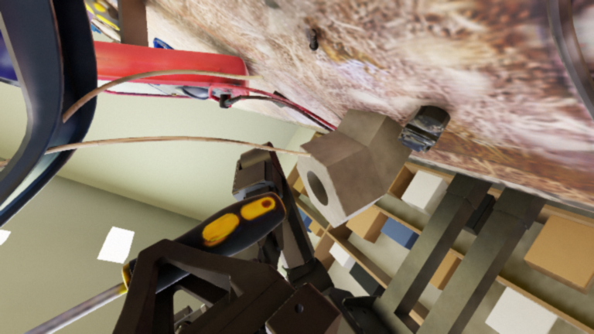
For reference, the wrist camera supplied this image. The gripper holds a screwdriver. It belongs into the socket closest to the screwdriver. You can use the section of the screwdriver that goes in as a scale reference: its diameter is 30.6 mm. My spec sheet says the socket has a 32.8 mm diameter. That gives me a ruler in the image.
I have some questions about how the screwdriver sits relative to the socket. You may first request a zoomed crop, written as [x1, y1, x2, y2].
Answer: [110, 34, 410, 334]
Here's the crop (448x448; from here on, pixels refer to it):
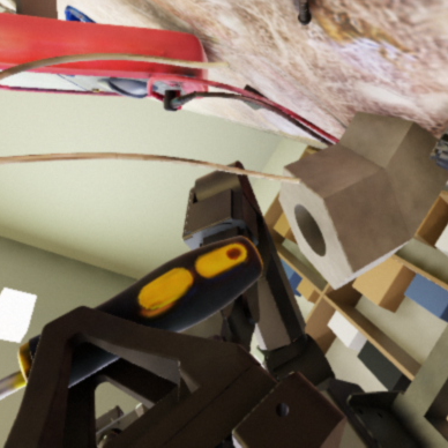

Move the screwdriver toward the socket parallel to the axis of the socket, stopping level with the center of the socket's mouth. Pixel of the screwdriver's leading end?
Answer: [308, 225]

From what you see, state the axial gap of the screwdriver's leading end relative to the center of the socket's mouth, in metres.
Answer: 0.0350

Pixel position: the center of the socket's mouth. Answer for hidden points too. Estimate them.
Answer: [309, 230]

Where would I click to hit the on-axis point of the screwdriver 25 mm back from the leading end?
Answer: [211, 276]

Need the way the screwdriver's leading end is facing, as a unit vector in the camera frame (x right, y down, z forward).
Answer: [0.77, -0.34, 0.54]

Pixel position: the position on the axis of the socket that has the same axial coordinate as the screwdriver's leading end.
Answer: [254, 258]

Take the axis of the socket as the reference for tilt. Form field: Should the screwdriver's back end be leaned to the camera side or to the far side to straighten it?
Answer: The back end should be leaned 17° to the far side.

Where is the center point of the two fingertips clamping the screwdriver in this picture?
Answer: [74, 336]

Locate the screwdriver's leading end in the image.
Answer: [253, 254]

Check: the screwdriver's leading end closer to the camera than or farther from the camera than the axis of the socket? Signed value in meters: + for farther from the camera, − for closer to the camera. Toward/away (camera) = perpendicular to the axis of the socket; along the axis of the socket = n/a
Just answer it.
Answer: -0.0028

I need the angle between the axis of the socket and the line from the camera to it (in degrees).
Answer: 72

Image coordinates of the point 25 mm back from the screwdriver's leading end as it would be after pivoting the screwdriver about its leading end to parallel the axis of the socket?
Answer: [209, 277]

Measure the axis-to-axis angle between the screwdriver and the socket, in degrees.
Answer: 17
